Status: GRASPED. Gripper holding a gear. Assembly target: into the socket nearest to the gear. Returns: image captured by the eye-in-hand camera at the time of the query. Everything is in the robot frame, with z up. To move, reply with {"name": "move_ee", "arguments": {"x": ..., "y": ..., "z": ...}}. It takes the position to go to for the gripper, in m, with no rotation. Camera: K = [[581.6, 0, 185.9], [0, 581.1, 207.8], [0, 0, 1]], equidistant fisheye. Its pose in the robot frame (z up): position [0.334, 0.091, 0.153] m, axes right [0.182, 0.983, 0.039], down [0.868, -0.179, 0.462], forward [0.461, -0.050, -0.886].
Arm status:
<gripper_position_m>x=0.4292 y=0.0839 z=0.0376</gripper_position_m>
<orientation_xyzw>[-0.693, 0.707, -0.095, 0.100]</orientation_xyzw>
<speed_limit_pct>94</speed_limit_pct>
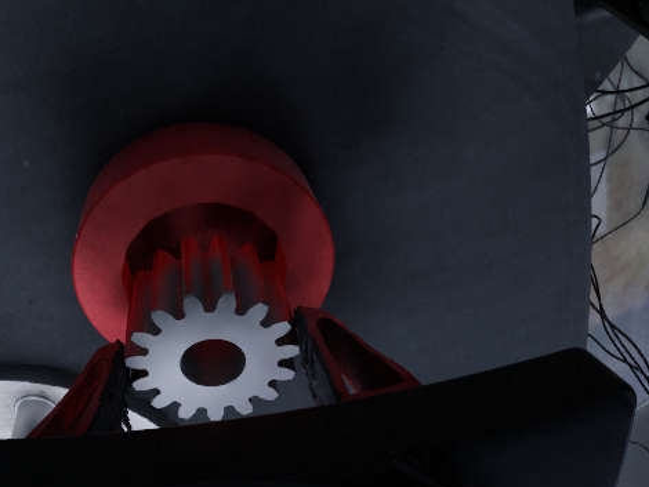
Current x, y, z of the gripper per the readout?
x=0.4292 y=0.0839 z=0.0376

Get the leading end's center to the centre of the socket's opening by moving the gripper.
{"name": "move_ee", "arguments": {"x": 0.4232, "y": 0.0844, "z": 0.0346}}
